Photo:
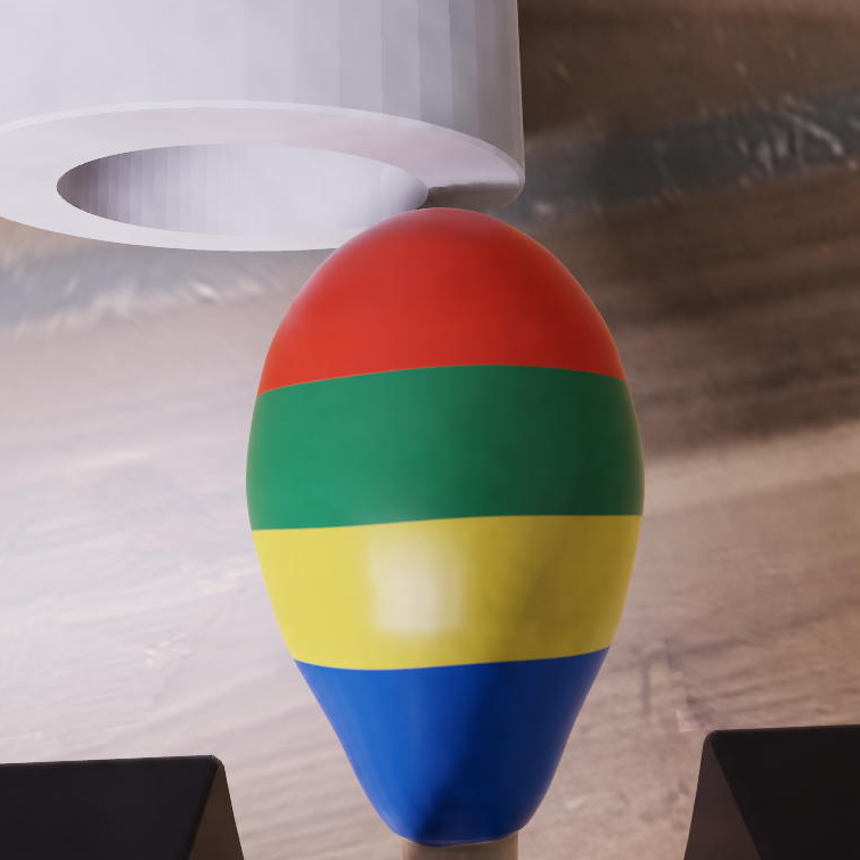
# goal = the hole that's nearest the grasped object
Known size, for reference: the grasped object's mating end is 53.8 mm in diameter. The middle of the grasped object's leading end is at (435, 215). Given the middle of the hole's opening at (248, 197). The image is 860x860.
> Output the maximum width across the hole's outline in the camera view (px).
370 px
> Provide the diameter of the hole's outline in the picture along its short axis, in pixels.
91 px
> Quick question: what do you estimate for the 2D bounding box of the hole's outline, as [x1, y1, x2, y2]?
[57, 144, 427, 235]
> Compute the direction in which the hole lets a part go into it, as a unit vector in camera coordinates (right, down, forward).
[-0.03, -0.98, 0.17]
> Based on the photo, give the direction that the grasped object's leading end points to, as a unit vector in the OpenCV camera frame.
[-0.05, -0.96, 0.27]
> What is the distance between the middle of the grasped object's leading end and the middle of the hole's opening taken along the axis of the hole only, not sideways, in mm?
4 mm
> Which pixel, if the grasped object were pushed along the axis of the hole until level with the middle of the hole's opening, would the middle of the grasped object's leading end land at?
(434, 192)
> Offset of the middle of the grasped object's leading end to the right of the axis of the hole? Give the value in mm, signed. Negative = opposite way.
29
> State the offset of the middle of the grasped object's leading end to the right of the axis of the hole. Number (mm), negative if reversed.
29
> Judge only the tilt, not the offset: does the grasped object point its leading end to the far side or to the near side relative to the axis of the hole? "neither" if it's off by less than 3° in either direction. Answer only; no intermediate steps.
far side
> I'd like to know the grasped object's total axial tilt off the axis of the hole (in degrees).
6°
